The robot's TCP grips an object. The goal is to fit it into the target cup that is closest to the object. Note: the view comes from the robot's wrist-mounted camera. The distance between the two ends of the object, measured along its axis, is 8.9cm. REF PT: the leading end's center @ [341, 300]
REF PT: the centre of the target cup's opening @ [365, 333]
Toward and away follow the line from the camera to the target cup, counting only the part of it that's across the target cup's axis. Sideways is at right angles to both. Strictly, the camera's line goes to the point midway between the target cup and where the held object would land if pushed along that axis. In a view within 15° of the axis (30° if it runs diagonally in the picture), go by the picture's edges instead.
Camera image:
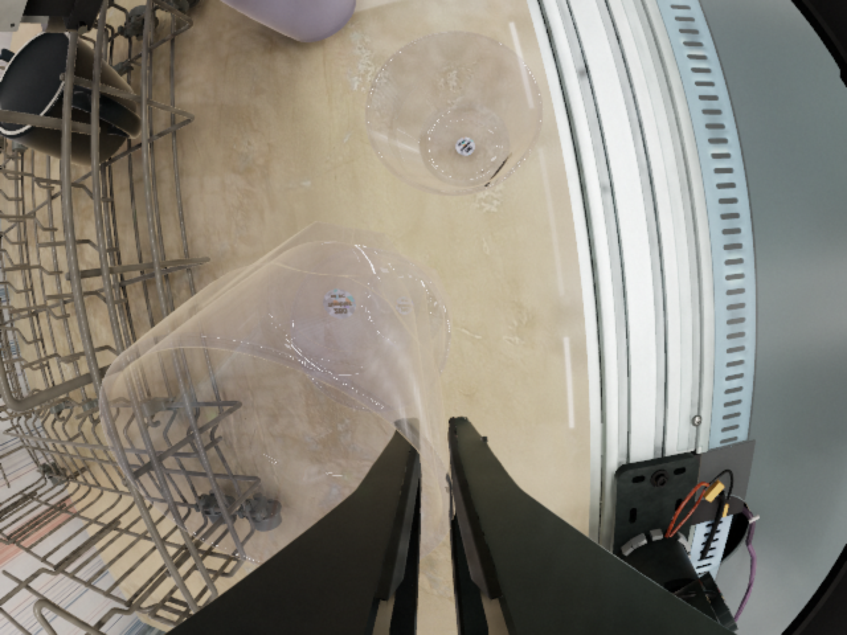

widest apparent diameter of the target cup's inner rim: 160 px
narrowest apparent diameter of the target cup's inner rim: 147 px
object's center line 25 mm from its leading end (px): [325, 335]
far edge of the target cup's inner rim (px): [304, 367]
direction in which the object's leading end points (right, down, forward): [0.04, -0.51, 0.86]
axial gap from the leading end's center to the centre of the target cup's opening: 40.5 mm
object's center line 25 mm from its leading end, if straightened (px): [313, 311]
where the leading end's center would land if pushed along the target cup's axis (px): [372, 287]
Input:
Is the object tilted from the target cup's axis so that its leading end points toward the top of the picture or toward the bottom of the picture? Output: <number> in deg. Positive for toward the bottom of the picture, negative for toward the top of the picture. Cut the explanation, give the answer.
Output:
-21
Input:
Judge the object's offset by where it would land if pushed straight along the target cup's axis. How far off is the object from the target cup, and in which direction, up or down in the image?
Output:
17.6 mm up
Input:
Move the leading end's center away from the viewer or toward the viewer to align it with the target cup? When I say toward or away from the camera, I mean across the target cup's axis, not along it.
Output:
away
